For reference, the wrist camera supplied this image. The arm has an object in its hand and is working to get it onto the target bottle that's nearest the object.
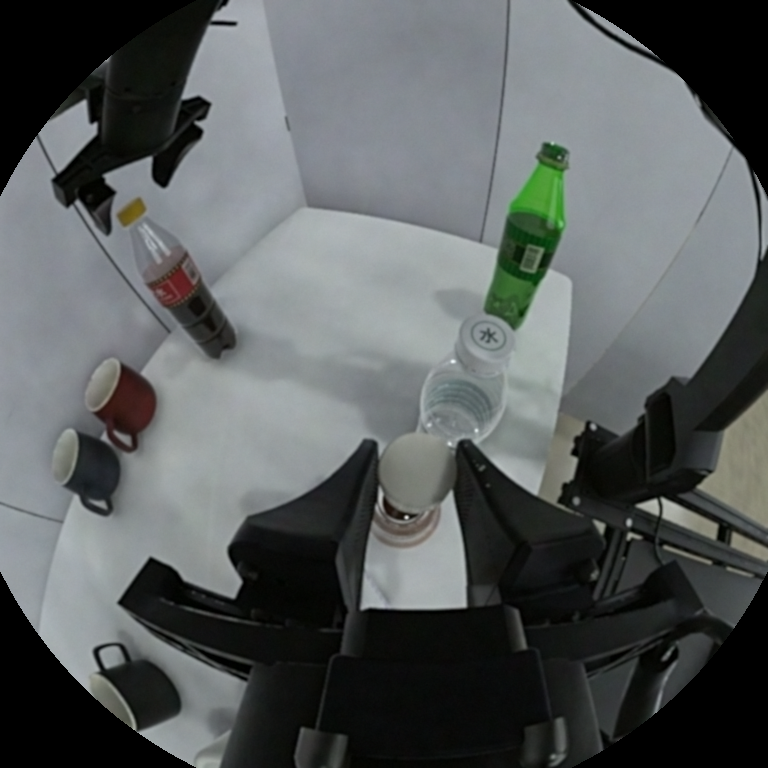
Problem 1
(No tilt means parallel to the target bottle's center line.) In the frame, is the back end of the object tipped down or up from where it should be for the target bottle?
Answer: up

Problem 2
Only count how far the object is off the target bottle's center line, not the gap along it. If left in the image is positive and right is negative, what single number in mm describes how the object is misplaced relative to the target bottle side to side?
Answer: -5.7 mm

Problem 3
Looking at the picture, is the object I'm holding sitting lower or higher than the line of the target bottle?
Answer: higher
